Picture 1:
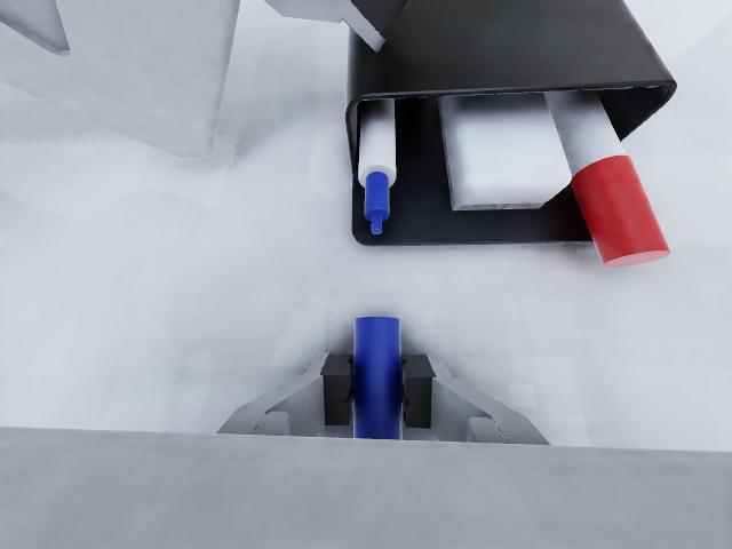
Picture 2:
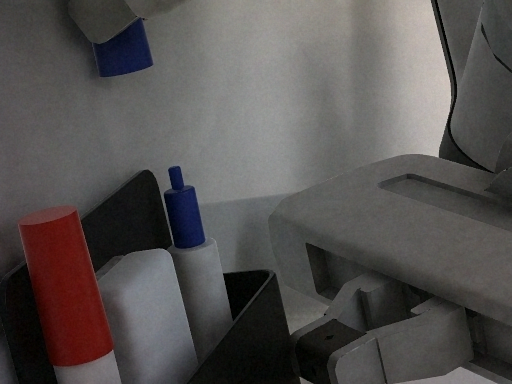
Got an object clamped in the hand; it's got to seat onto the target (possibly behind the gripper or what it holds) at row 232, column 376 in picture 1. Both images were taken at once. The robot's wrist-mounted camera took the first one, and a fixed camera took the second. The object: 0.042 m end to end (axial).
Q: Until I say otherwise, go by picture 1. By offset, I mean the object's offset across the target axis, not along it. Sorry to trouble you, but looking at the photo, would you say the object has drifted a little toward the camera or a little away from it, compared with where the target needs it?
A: away
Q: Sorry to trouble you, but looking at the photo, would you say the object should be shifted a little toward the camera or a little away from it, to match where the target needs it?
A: toward
